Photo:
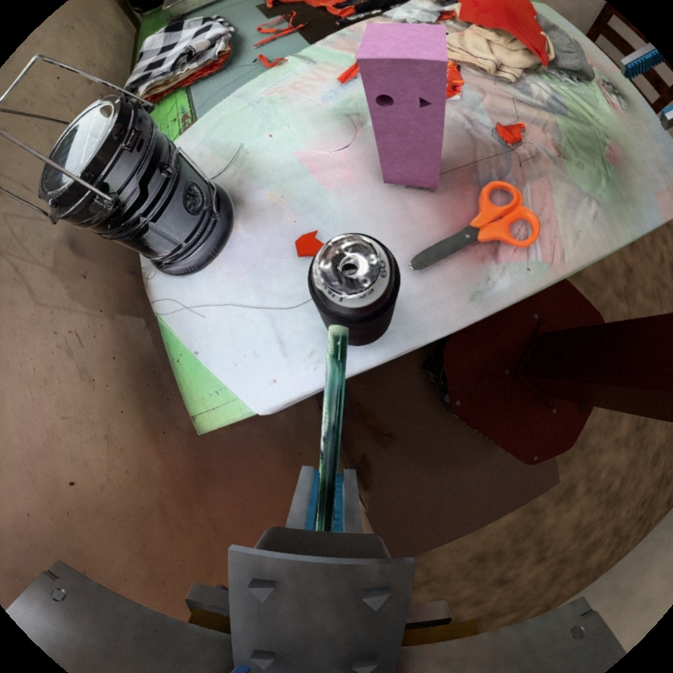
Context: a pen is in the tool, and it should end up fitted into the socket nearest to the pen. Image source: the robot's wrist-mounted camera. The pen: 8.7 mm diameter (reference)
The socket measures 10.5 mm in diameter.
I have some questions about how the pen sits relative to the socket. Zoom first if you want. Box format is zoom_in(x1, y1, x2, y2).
zoom_in(220, 40, 600, 420)
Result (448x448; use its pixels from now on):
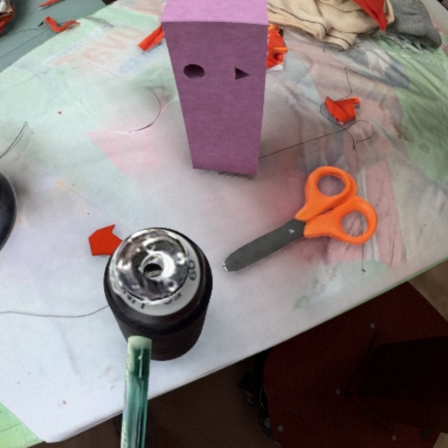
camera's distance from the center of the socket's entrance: 19.1 cm
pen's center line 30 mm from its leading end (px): (134, 416)
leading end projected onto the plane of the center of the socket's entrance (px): (189, 73)
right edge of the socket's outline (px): (204, 73)

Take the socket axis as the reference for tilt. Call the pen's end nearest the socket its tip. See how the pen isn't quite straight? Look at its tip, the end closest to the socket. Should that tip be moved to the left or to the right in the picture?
Right

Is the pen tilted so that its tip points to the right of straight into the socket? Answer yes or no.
no
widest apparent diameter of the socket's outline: 22 px
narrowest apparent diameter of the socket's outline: 14 px
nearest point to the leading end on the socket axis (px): (145, 336)

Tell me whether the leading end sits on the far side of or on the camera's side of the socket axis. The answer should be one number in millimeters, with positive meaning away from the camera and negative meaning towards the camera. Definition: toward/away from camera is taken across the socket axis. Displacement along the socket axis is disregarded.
2

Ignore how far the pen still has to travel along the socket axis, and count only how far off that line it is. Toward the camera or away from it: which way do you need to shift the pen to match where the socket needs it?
Toward
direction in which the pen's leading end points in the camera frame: [0.07, -1.00, -0.02]
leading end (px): (140, 336)

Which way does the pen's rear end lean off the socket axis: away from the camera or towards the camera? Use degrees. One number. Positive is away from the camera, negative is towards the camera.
3

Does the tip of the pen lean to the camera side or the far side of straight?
It leans to the camera side, by 3°.
